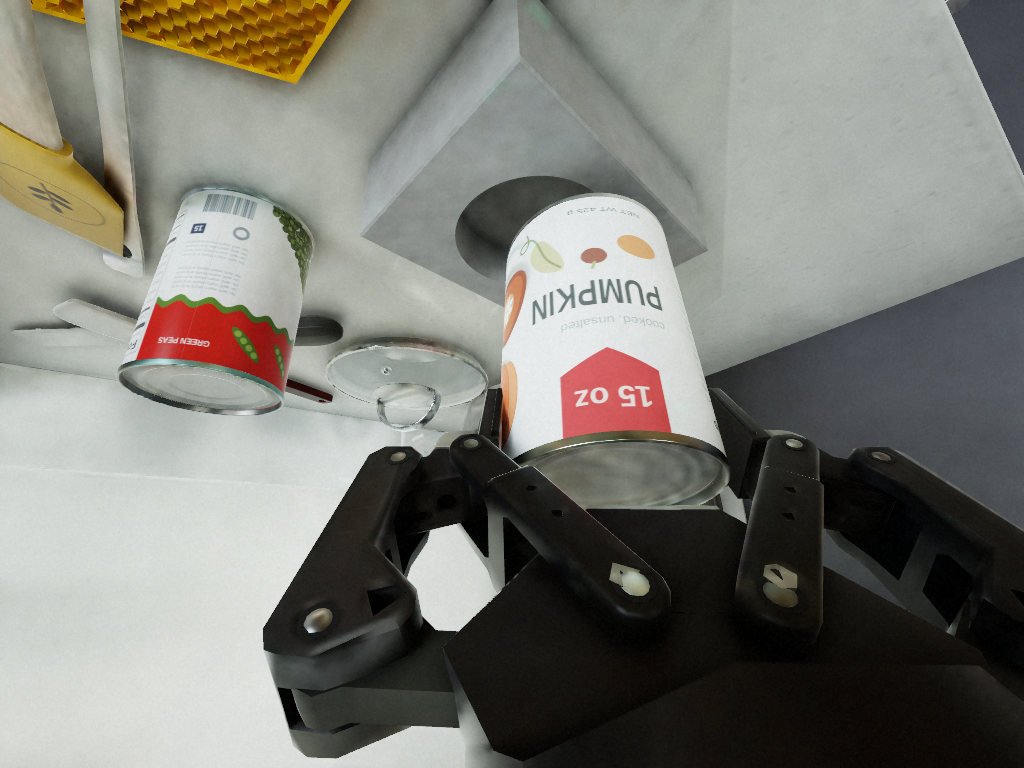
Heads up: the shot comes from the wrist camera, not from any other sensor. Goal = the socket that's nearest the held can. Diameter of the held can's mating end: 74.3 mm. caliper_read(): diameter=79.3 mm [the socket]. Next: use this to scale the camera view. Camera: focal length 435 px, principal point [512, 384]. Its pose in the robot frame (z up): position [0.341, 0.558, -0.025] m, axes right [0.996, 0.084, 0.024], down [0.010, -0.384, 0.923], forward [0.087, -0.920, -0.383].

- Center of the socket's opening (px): [532, 239]
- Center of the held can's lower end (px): [584, 263]
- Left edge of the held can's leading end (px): [506, 271]
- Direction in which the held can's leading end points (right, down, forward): [0.02, -0.82, 0.57]
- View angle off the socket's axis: 49.2 deg
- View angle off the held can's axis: 40.4 deg
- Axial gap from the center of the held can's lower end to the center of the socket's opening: 2.21 cm
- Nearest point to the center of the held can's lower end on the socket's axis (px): [534, 275]
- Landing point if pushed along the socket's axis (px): [580, 227]
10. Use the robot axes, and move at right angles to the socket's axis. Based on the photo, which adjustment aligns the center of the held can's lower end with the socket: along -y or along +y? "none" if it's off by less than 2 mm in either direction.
-y
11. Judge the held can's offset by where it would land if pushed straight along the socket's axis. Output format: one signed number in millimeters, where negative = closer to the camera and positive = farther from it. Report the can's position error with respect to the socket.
-4.7
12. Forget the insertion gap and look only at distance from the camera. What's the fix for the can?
Move it away from the camera.
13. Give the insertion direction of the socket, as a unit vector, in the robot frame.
[0.00, 0.00, -1.00]
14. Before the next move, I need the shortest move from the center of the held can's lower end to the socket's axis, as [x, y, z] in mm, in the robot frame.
[-22.4, -10.1, 0.0]
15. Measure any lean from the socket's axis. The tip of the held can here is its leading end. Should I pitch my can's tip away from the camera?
No.
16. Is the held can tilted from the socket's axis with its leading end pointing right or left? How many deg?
Right, 0.6 deg
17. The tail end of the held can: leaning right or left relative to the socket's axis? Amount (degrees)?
Left, 0.6 deg
